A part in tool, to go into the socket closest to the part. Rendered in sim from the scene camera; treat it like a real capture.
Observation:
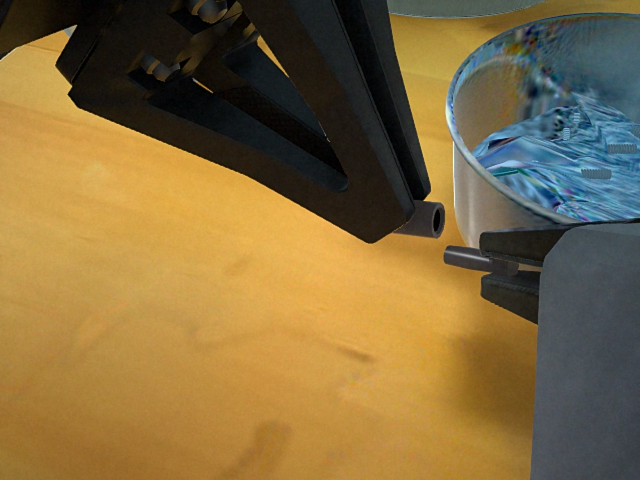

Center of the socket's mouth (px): [438, 220]
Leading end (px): [448, 254]
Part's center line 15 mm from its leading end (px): [509, 265]
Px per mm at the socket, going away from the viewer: 1.6
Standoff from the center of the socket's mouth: 0.3 cm
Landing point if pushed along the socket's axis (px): [435, 252]
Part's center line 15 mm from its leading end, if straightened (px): [511, 264]

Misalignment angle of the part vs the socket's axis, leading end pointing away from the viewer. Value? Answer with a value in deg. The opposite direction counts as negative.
6

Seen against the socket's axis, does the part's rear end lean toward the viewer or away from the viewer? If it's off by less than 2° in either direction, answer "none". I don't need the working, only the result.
Toward
